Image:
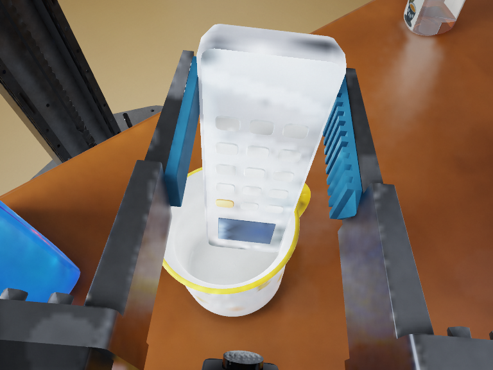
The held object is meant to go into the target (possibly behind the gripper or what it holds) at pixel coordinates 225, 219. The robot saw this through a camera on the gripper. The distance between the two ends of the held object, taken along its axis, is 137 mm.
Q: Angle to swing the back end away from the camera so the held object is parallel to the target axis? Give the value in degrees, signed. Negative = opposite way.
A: +1.3
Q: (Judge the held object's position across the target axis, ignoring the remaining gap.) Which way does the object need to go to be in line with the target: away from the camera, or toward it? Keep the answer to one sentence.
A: It needs to go away from the camera.
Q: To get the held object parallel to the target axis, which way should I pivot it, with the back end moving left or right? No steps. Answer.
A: left
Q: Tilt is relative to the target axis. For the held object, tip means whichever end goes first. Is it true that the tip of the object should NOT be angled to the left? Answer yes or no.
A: yes
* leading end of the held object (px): (243, 241)
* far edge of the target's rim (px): (218, 165)
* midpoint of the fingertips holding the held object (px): (266, 81)
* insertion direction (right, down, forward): [0.04, 0.57, 0.82]
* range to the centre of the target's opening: 24.2 cm
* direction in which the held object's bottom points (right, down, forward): [-0.07, 0.56, 0.82]
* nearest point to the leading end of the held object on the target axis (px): (223, 207)
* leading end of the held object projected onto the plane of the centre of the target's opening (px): (244, 252)
